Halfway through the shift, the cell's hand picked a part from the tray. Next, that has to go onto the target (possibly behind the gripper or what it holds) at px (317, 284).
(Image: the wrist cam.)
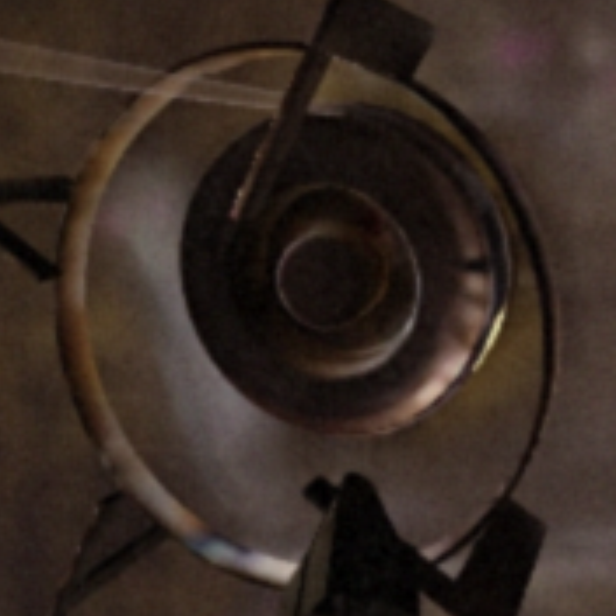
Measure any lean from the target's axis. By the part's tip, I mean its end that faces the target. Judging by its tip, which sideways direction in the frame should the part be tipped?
Left
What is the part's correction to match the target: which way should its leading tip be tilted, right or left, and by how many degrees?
Left, 2.5 degrees
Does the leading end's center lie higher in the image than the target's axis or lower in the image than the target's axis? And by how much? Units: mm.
lower, 1.1 mm
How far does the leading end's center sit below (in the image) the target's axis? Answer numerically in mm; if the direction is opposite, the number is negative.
1.1
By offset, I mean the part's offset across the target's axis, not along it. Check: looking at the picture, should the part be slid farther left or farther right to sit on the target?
Farther left
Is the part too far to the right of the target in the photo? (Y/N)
Y
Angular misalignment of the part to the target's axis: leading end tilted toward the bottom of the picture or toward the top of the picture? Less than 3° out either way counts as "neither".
down
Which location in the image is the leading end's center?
(277, 329)
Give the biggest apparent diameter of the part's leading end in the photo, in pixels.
534 px
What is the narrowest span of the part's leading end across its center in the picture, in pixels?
467 px
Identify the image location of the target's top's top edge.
(321, 147)
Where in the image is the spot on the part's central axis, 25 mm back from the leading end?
(241, 344)
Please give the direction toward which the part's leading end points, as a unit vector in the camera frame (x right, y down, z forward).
[0.50, -0.21, 0.84]
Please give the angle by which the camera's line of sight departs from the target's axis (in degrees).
26.9°
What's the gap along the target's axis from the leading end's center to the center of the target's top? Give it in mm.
Hard to tell from this far: probably 52 to 84 mm. A closer look would settle it.
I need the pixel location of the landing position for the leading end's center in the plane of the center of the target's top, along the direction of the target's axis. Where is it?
(336, 290)
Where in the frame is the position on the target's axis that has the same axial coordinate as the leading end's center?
(255, 322)
